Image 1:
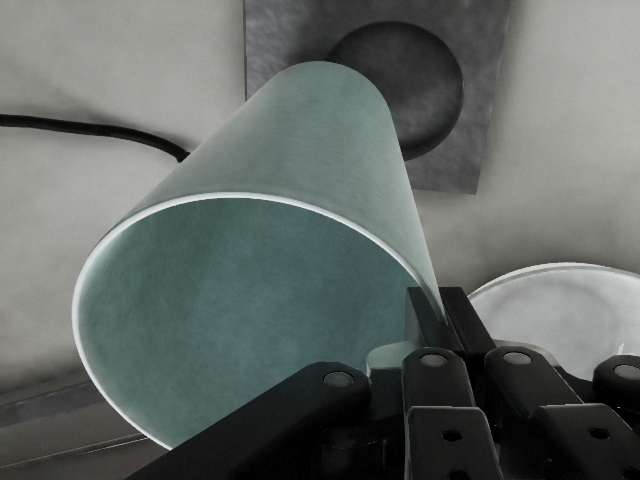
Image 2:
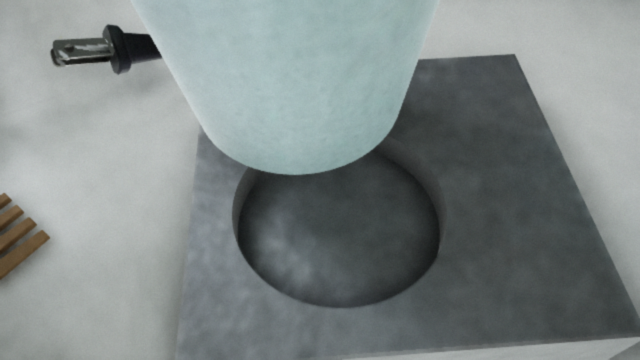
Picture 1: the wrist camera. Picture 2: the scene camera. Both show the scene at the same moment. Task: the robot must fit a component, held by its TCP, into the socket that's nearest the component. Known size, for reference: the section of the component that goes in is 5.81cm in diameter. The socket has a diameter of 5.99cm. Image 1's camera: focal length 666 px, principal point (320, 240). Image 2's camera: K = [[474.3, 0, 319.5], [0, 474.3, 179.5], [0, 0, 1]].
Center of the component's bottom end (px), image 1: (321, 129)
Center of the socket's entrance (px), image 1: (388, 96)
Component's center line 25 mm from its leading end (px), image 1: (313, 157)
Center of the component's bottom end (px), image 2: (299, 97)
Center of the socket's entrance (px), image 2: (338, 204)
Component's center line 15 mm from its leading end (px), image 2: (296, 55)
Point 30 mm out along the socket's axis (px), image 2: (341, 134)
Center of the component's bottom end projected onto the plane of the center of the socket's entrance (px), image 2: (302, 139)
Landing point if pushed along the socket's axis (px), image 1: (326, 112)

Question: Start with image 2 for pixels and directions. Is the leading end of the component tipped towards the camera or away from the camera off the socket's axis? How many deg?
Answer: 1° away

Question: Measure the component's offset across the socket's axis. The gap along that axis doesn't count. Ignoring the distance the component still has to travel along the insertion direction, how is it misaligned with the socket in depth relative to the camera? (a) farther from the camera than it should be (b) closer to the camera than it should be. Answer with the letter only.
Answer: a

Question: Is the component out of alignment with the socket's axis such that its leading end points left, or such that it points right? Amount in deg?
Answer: 1° right

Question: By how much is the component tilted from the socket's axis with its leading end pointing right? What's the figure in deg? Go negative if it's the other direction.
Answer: +1

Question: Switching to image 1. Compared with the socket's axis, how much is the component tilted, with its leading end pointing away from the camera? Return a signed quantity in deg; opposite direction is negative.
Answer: -1

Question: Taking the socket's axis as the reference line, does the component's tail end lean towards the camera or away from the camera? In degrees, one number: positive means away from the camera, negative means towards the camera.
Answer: +1

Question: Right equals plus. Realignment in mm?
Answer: 23.5 mm

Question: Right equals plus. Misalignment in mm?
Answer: -23.5 mm
